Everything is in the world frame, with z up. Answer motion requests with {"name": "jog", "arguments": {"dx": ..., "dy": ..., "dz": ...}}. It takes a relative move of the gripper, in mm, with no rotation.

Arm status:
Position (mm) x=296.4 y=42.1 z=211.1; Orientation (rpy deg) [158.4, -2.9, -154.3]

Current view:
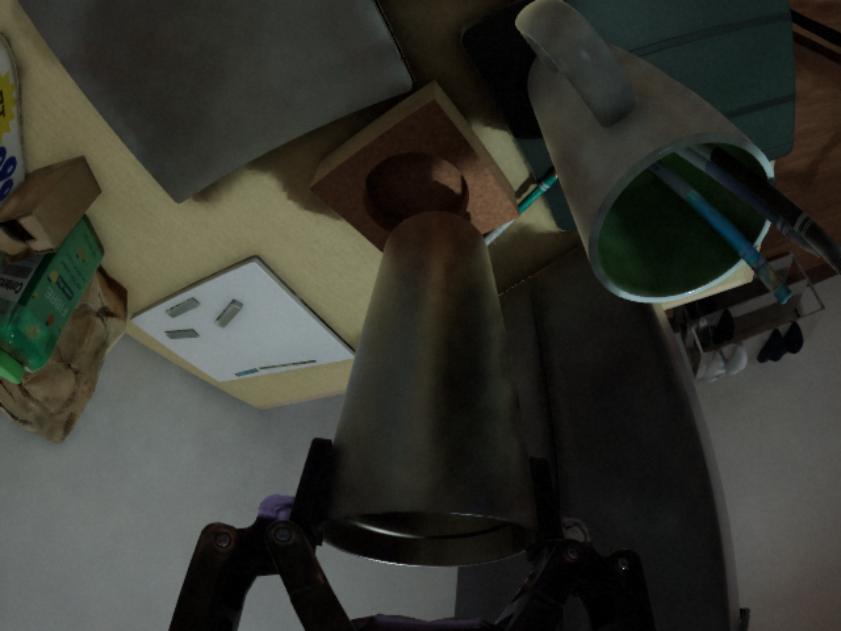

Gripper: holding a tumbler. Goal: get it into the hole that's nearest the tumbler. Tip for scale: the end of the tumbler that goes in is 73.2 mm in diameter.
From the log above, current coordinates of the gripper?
x=296.4 y=42.1 z=211.1

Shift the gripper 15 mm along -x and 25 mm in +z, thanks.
{"name": "jog", "arguments": {"dx": -15.0, "dy": 0.0, "dz": 25.0}}

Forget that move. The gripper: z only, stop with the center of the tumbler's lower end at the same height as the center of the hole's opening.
{"name": "jog", "arguments": {"dx": 0.0, "dy": 0.0, "dz": -30.8}}
